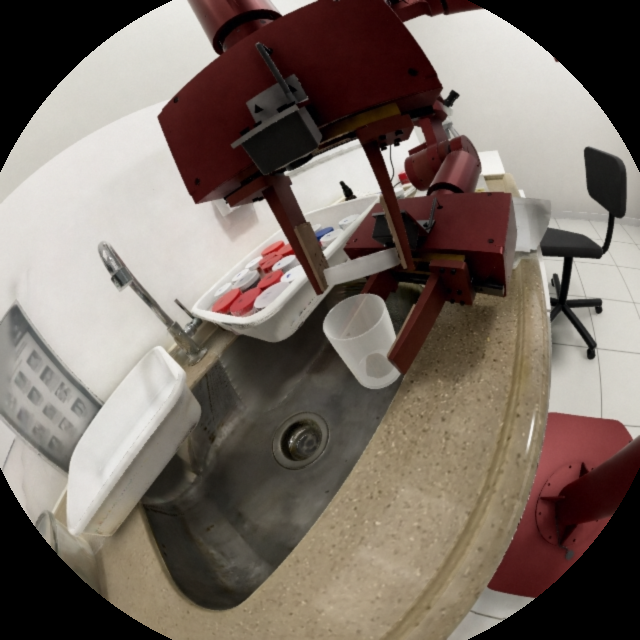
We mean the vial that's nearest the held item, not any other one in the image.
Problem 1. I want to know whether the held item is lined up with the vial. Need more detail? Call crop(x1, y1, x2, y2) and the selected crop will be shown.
crop(290, 210, 440, 360)
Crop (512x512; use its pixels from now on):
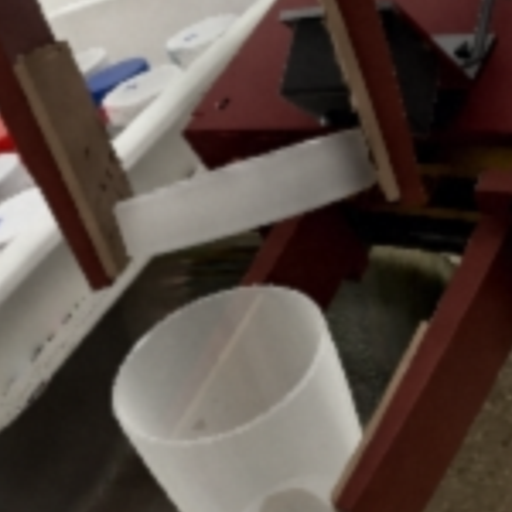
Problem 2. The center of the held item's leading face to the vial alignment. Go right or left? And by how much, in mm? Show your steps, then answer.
Leading end at (253, 216), vial at (214, 357)
Gap along the axis ≈ 18.2 mm
Pushed straight on, it lands at (288, 300)
Its miss has a component of 90.5 px right
Scale that way ≈ 5.71 px/mm
Offset = 90.5 / 5.71 = 15.8 mm
Answer: 15.8 mm left
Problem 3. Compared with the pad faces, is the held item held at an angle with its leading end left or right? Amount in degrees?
0°
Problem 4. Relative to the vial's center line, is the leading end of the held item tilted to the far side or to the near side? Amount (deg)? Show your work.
If it were straight, the held item would be seen about 63° from end-on
It's seen about 86° from end-on
Its back end leans 86 - 63 = 23° to the far side, so its leading end points to the near side
Answer: 23° to the near side
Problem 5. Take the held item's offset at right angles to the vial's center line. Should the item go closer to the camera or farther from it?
Closer
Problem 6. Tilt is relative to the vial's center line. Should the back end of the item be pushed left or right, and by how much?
Left, 7°
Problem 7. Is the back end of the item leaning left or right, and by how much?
Right, 7°
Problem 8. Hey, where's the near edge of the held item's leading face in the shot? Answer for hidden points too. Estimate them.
(274, 222)
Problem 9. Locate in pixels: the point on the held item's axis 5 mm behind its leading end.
(244, 187)
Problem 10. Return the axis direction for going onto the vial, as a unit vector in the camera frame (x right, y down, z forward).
[0.44, 0.72, 0.54]
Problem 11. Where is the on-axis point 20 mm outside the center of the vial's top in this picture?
(168, 264)
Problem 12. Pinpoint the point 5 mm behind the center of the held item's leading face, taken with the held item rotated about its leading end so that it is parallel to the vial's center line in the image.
(242, 191)
